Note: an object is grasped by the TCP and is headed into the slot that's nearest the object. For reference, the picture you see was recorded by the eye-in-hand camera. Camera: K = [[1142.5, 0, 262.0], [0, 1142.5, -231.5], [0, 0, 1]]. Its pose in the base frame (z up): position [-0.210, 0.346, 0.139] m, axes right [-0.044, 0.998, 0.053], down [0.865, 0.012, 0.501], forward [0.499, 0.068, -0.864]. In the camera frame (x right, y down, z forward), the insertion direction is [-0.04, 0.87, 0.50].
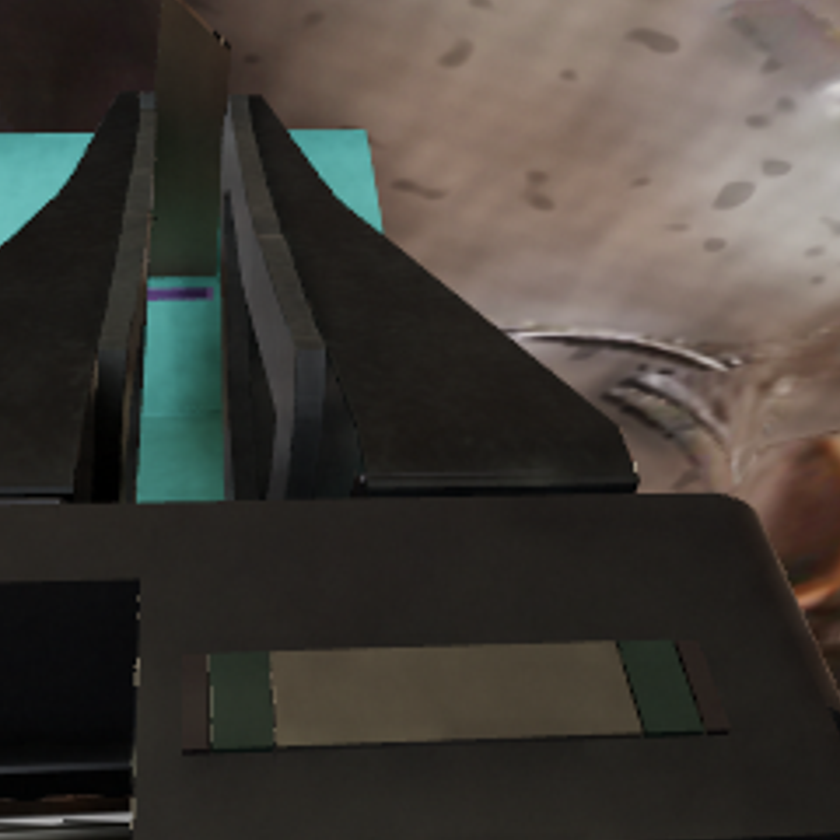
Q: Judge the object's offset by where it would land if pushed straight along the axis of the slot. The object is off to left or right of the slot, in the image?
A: Right
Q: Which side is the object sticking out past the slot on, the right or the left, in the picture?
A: right
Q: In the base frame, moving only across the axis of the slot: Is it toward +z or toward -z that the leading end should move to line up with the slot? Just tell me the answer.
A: +z
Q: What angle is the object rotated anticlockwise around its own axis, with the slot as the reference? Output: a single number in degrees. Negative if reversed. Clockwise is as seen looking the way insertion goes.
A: 0
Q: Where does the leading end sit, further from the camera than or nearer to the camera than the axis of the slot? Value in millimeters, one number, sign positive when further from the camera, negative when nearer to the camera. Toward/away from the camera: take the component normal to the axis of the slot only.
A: +2.5
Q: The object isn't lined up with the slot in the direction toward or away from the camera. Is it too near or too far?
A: Too far
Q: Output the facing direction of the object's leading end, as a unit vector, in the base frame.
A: [1.00, -0.02, -0.09]
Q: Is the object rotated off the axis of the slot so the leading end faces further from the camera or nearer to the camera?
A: Further
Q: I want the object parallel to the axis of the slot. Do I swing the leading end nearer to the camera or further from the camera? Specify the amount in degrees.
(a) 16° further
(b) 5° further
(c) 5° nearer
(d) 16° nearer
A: c
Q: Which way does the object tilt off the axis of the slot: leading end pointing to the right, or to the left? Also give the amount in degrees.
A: Left, 1°
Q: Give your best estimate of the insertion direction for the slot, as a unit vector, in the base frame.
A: [1.00, 0.00, 0.00]
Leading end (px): (177, 274)
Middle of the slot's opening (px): (166, 294)
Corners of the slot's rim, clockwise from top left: (125, 289), (207, 288), (207, 298), (124, 300)
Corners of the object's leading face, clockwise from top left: (139, 272), (215, 271), (215, 277), (139, 278)
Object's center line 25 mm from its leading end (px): (182, 178)
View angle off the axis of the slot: 35°
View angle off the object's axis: 31°
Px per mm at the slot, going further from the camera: 5.7
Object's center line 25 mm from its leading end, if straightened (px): (179, 165)
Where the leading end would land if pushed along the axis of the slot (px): (177, 279)
